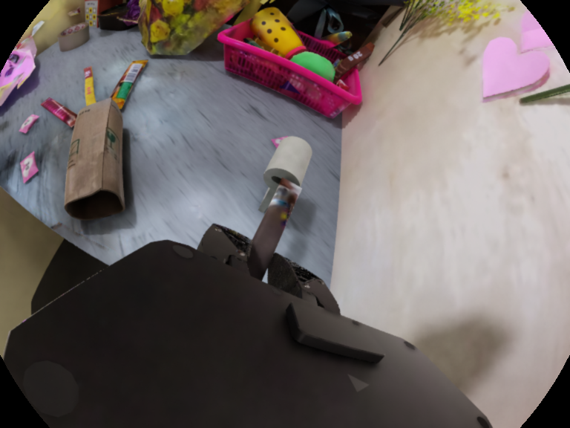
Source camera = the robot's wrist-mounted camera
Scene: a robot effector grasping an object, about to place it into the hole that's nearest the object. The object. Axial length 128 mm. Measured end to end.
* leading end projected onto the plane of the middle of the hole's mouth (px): (293, 180)
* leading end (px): (292, 182)

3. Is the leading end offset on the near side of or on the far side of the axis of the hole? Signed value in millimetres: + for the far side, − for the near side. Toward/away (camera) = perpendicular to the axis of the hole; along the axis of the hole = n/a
-9.0

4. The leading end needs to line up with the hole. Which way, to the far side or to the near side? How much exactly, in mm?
far side, 9.0 mm

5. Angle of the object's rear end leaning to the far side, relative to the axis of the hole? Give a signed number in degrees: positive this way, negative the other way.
2
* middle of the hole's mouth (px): (281, 182)
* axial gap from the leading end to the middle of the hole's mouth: 2.7 mm

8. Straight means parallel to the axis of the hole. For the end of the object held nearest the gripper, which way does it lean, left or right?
left
